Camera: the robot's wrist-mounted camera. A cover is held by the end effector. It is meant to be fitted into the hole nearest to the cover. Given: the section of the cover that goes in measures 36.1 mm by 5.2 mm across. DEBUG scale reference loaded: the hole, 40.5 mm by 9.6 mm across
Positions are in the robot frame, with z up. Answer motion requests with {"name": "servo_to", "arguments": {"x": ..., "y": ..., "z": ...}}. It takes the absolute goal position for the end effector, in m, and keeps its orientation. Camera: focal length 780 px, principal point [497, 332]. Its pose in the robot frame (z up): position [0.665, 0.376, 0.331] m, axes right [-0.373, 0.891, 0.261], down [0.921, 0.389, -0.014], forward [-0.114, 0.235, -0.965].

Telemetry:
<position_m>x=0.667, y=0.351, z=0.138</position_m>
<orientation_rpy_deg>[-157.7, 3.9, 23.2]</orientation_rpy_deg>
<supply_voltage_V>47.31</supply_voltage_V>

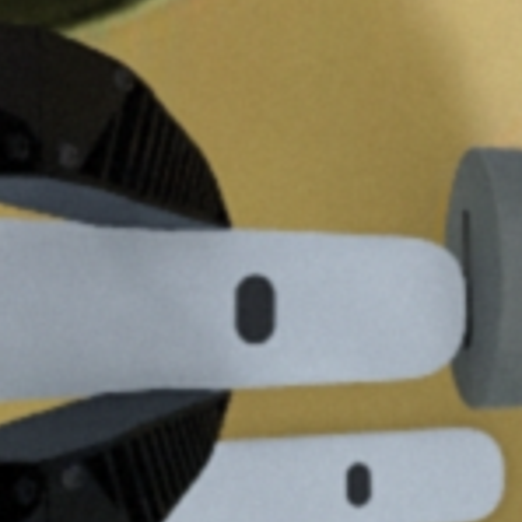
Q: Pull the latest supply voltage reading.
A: 47.31 V
